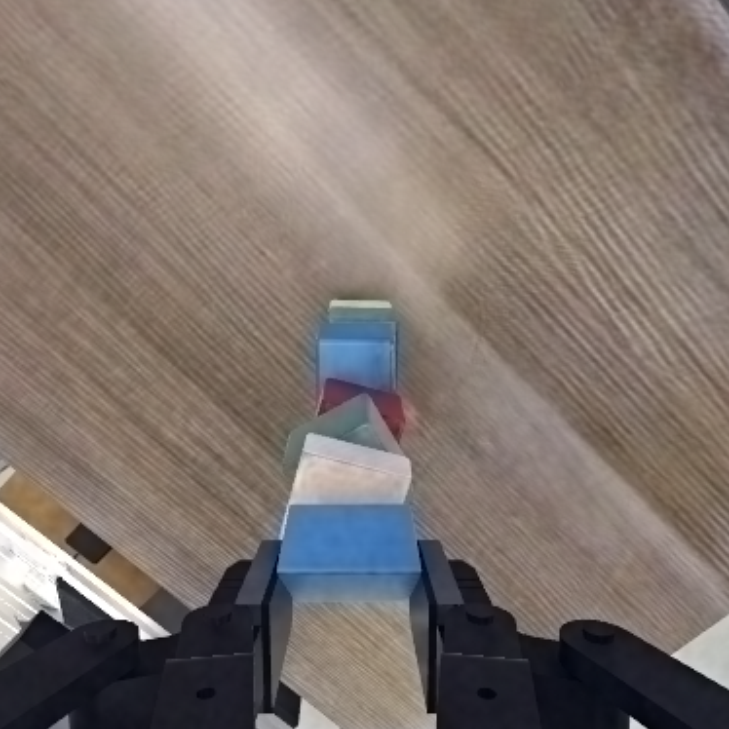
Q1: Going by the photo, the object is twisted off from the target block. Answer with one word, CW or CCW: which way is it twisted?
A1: CCW
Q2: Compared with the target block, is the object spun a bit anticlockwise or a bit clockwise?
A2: anticlockwise
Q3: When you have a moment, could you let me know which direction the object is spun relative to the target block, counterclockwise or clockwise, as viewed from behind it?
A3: Counterclockwise
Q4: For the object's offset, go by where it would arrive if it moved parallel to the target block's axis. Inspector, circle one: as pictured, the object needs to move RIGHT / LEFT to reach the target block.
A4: Left
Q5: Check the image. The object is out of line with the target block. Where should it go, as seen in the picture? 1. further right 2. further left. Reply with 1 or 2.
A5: 2
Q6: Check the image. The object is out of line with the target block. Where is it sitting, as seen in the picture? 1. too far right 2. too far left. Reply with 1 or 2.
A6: 1
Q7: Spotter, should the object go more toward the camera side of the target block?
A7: Yes
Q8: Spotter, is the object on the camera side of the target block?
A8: No
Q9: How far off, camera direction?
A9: 2 mm too far from the camera.
